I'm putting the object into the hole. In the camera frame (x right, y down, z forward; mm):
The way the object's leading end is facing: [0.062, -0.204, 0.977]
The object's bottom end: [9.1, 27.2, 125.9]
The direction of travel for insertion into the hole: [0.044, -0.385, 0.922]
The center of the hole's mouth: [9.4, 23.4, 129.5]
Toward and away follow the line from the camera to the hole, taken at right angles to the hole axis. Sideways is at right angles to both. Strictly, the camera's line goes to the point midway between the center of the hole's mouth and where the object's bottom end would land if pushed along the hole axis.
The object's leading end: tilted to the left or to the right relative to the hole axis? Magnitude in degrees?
0 degrees

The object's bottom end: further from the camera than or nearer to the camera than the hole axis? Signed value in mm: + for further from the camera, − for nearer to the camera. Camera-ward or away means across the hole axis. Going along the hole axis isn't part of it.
+2

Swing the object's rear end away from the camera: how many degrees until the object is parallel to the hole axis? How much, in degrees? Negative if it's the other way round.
+11
